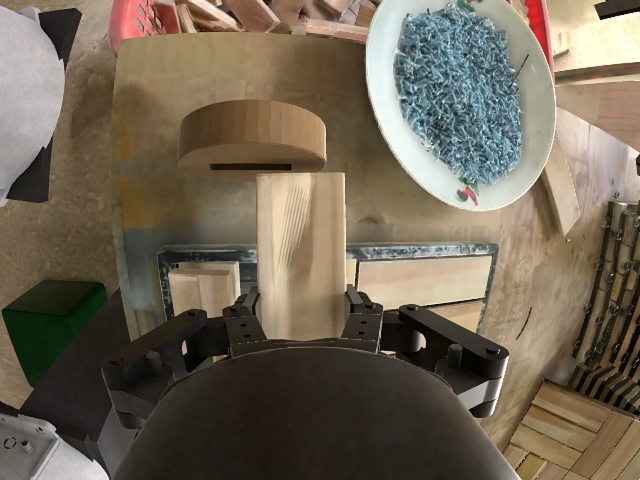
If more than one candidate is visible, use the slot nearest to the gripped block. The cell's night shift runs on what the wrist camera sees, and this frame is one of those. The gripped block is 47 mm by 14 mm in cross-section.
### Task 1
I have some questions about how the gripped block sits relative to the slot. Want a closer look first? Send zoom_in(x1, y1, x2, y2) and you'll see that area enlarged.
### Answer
zoom_in(150, 110, 460, 420)
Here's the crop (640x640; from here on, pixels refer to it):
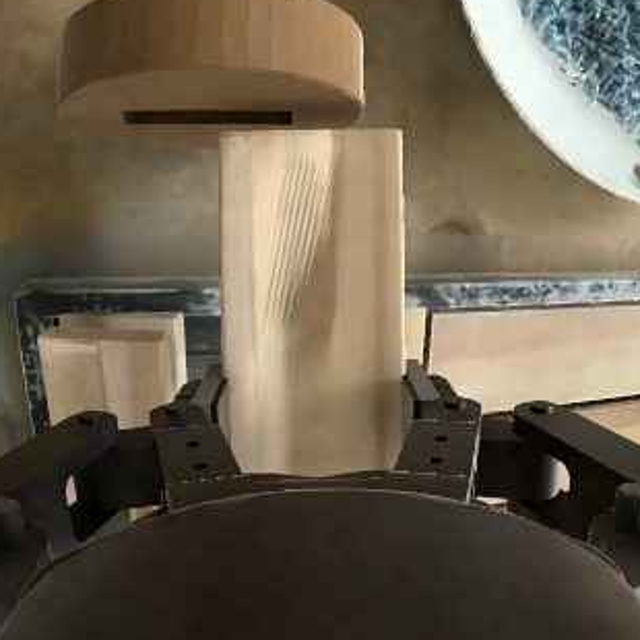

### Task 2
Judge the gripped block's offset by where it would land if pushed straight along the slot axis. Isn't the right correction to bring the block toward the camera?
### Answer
No

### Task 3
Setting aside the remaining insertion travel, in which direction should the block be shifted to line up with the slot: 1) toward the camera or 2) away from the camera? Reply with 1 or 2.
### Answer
2

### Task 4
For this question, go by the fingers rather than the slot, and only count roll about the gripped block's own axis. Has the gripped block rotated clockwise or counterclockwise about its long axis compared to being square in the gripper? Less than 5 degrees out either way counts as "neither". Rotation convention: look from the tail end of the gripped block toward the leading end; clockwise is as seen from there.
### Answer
neither

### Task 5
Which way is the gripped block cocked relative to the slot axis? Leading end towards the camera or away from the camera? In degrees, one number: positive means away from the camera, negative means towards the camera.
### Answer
-2

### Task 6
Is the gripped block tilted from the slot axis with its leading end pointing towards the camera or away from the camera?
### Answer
towards

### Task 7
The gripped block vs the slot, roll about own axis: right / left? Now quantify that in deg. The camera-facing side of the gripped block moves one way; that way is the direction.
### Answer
left, 10 degrees

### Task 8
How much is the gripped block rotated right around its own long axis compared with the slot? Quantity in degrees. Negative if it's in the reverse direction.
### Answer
-10

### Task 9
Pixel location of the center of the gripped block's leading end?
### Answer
(310, 134)

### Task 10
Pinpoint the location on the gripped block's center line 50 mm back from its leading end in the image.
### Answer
(313, 324)

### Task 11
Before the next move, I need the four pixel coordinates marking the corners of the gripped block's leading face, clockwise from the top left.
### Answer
(218, 131), (402, 128), (396, 138), (226, 141)

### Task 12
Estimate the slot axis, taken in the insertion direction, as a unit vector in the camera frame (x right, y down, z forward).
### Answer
[-0.02, -1.00, 0.02]

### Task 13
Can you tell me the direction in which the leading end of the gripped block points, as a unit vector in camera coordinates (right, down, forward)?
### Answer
[-0.02, -1.00, -0.01]

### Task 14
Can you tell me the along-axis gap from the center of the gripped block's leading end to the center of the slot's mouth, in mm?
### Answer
7 mm

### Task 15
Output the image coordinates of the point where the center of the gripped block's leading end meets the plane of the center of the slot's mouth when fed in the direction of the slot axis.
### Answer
(310, 107)
